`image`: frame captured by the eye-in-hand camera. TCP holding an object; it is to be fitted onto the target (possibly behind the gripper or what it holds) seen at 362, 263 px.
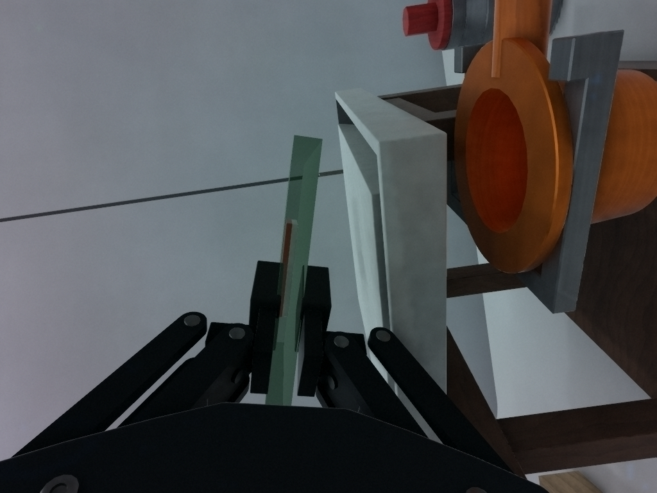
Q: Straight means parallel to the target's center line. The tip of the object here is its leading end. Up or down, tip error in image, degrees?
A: Down 13°

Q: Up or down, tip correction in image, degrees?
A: Up 13°

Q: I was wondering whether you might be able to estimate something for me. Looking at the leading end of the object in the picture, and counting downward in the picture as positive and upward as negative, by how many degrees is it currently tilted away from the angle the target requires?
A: +13°

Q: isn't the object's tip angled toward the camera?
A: no

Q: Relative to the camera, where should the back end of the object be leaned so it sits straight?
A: Away from the camera

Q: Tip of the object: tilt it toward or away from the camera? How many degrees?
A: Toward, 9°

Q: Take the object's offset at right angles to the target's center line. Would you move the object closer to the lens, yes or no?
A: No

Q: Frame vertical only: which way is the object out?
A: Toward the bottom
